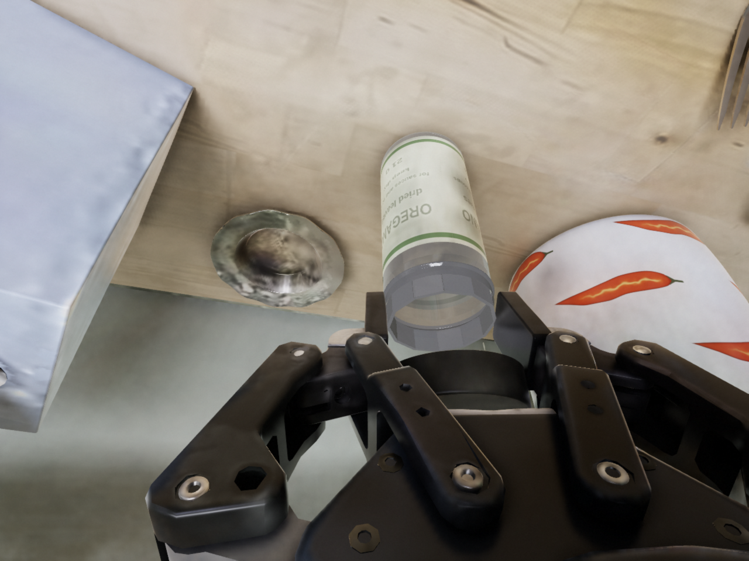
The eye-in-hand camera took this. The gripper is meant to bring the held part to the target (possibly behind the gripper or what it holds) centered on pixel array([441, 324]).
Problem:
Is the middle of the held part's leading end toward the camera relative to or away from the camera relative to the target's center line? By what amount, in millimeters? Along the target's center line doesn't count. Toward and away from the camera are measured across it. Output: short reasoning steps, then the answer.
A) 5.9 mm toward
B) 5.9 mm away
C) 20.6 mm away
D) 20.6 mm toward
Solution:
Leading end at (450,378), target at (441,324)
Gap along the axis ≈ 26.7 mm
Pushed straight on, it lands at (441,316)
Its miss has a component of 8.1 px toward the camera
Scale that way ≈ 1.38 px/mm
Offset = 8.1 / 1.38 = 5.9 mm
So: A

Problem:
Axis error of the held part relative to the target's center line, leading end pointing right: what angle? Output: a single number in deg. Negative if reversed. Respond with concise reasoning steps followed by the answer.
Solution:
Leading end at (450,378)
10 mm back along its center line: (454,406)
If it were straight, that would be at (454,405)
The difference has a component of 0.8 px left
At about 2.96 px/mm, that's 0.8 / 2.96 = 0.3 mm
Its rear end leans asin(0.3 / 10) = 2° that way, so its leading end points right
So: 2

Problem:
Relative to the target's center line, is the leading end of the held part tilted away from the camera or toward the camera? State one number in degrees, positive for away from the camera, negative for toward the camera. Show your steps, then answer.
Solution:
If it were straight, the held part would be seen about 64° from end-on
It's seen about 70° from end-on
Its rear end leans 70 - 64 = 6° away from the camera, so its leading end points toward the camera
So: -6

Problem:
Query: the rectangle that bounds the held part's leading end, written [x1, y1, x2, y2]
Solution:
[380, 349, 524, 400]

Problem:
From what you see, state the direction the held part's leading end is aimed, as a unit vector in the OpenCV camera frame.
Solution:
[-0.02, -0.84, 0.55]

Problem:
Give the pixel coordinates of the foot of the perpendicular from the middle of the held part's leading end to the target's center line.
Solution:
(449,385)

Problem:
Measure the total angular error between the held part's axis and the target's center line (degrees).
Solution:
6 deg
